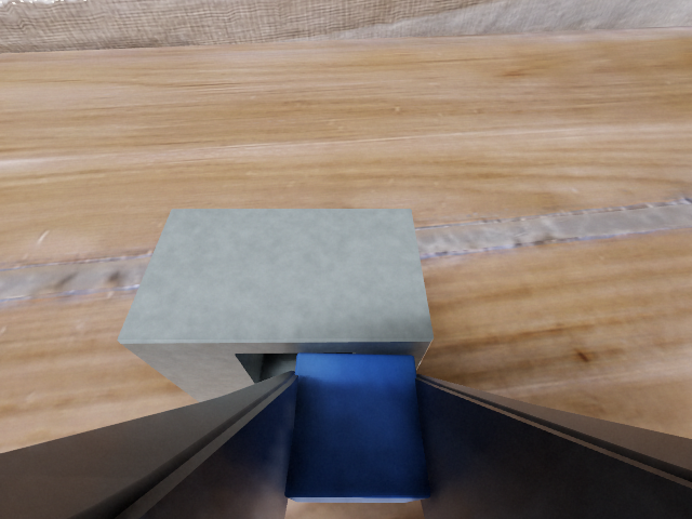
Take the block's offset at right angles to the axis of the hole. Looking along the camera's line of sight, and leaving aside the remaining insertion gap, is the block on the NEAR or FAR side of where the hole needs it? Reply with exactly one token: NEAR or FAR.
NEAR

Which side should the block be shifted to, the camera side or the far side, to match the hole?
The far side, 3 mm.

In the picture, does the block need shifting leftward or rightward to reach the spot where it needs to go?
It needs shifting leftward.

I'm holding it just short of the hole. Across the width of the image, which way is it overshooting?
To the right.

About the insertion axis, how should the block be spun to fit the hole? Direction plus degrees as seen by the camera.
CCW 2°

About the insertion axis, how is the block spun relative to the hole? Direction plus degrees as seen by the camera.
CW 2°

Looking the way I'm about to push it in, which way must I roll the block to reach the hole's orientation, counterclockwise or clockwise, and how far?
Counterclockwise, 2°.
